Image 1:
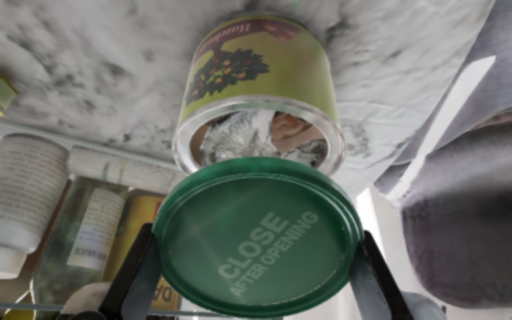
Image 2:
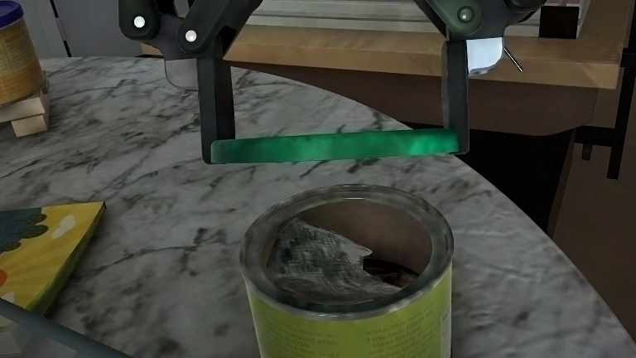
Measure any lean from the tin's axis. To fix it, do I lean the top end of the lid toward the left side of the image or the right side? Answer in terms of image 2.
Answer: Left side

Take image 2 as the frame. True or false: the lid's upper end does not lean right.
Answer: false

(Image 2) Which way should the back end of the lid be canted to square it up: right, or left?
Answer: It should be canted left.

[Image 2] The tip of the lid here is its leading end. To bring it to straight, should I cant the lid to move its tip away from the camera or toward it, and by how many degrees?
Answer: Tip away from the camera, 27.3°

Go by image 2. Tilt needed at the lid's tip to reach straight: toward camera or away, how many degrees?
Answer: Away, 27.3°

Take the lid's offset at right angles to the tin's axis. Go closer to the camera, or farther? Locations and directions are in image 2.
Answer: Farther.

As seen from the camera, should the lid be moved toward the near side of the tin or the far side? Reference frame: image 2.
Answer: far

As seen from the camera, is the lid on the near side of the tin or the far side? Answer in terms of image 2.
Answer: near
